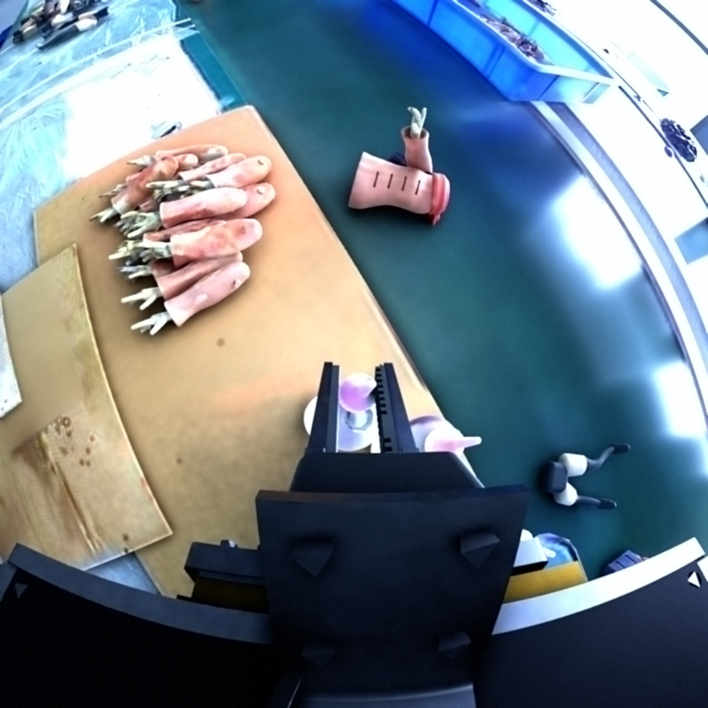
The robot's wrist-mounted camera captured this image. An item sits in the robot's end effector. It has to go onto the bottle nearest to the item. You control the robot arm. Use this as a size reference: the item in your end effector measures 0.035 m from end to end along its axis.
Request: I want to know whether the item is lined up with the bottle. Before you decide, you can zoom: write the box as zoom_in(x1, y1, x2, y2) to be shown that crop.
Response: zoom_in(290, 320, 410, 440)
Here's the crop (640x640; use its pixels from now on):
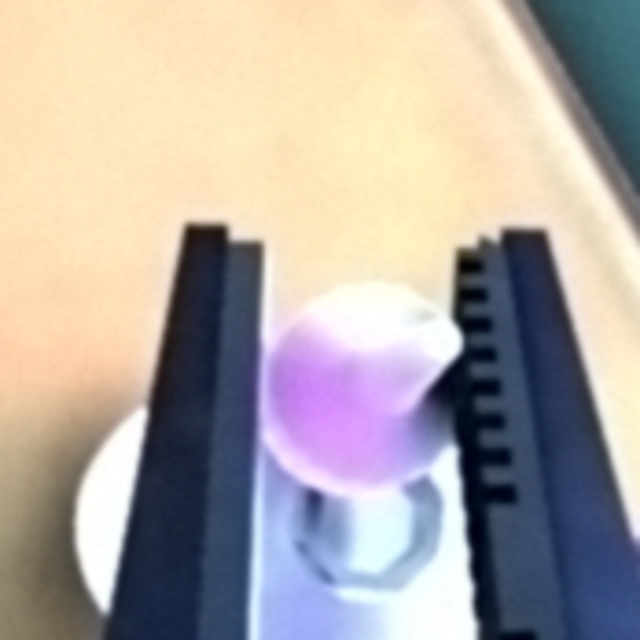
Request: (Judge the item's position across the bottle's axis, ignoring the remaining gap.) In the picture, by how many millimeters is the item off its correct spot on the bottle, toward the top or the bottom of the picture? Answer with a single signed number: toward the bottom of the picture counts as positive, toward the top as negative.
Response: -10 mm
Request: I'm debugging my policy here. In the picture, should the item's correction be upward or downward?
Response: Downward
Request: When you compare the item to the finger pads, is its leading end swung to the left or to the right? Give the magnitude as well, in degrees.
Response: 8° left
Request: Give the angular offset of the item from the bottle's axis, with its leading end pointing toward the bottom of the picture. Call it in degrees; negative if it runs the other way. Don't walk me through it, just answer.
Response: 1
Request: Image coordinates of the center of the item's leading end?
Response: [350, 399]
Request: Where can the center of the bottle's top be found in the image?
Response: [374, 517]
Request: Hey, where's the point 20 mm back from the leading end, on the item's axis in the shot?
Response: [393, 368]
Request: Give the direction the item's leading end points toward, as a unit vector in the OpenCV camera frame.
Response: [-0.16, 0.23, 0.96]
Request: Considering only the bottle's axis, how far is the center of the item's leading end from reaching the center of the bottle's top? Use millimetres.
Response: Can't tell exactly from nearly end-on: probably 0 to 12 mm. A look from the side would help.
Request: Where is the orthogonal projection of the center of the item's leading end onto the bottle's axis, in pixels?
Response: [375, 517]
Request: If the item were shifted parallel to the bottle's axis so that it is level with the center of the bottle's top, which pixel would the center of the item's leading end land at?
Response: [350, 399]
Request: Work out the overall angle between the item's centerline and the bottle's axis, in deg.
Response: 1
